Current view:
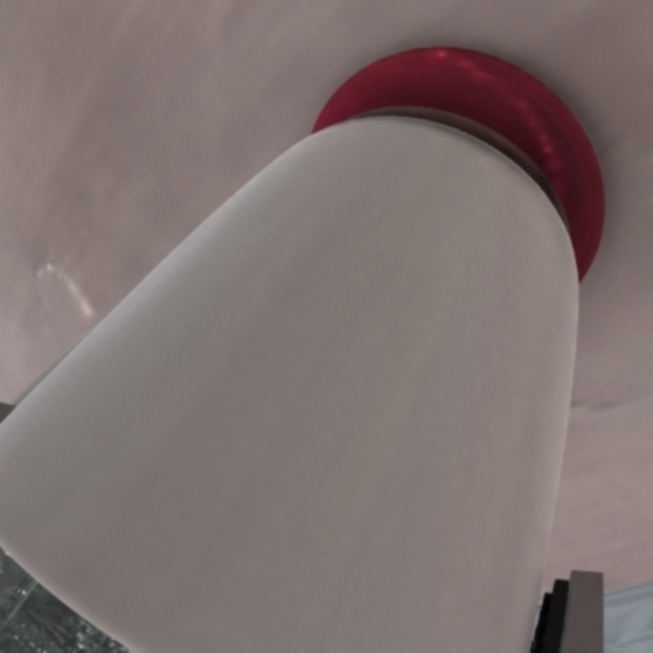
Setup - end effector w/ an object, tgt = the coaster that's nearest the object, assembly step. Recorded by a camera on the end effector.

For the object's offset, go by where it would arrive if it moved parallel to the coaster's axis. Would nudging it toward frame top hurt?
No

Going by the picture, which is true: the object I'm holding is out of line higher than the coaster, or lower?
lower

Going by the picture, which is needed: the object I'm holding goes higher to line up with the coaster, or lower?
higher

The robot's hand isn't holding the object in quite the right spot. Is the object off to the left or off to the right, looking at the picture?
It's off to the left.

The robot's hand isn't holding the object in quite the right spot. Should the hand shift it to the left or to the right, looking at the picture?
It should shift it to the right.

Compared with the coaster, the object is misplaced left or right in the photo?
Left

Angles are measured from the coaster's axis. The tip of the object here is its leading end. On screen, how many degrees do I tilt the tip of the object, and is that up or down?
9°, down

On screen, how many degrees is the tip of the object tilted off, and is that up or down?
9°, up

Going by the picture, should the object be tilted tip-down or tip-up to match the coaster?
tip-down
